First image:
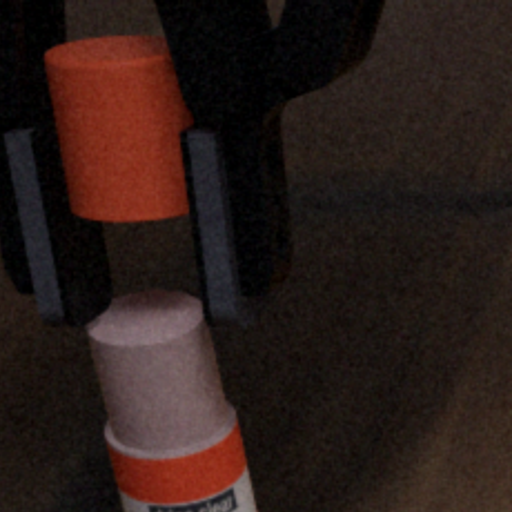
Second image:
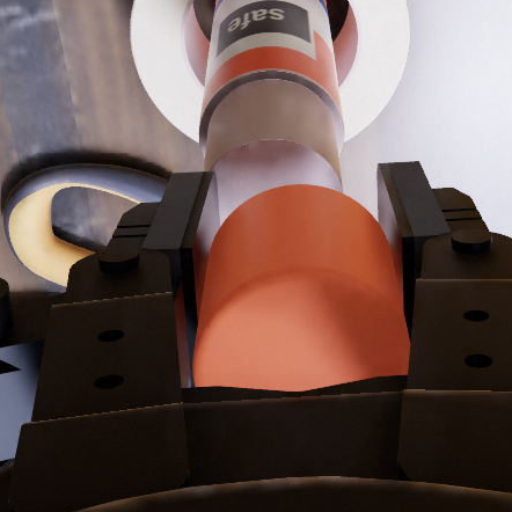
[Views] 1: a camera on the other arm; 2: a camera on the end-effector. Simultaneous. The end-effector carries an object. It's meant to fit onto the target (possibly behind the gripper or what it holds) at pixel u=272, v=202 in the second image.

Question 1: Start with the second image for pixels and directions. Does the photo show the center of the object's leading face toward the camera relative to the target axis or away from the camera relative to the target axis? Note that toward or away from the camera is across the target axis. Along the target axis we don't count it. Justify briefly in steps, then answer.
The second image: leading end at (300,270), target at (272,202)
The first image: leading end at (143,203), target at (145,317)
Let g be the gap along the axis, d the offset away from the second image's camera, and s the offset to the right in the second image
s ≈ 4.1 mm
In the second image it looks 9.9 mm out along the axis: 0.51 g + 0.86 d - 0.02 s = 9.9
In the first image it looks 20.8 mm out along the axis: 0.9 g - 0.39 d - 0.18 s = 20.8
Solving: g = 23.0 mm, d = -2.1 mm
=> Toward

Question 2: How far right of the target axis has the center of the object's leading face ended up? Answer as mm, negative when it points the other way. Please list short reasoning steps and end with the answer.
Leading end at (300,270), target at (272,202)
Gap along the axis ≈ 23.0 mm
Pushed straight on, it lands at (296,191)
Its miss has a component of 24.7 px right
Scale that way ≈ 6.04 px/mm
Offset = 24.7 / 6.04 = 4.1 mm
=> 4.1

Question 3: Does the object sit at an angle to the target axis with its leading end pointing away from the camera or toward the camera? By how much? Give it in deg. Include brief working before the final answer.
Leading end at (300,270)
20 mm back along its center line: (302,337)
If it were straight, that would be at (304,359)
The difference has a component of 20.5 px toward the camera
At about 6.21 px/mm, that's 20.5 / 6.21 = 3.3 mm
Its back end leans asin(3.3 / 20) = 9° that way, so its leading end points away from the camera
=> Away, 9°

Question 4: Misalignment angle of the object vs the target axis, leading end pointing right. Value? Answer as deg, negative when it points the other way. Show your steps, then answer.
Leading end at (300,270)
20 mm back along its center line: (302,337)
If it were straight, that would be at (304,359)
The difference has a component of 1.8 px left
At about 7.79 px/mm, that's 1.8 / 7.79 = 0.2 mm
Its back end leans asin(0.2 / 20) = 1° that way, so its leading end points right
=> 1
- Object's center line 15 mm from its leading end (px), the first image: (129,123)
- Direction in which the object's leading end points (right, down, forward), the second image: [-0.06, -0.29, 0.95]
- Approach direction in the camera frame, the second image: [-0.07, -0.45, 0.89]
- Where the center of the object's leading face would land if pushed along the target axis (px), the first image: (168,313)

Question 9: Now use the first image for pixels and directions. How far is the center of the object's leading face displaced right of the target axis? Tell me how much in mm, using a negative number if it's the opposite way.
4.6

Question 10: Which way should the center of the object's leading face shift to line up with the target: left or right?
Left
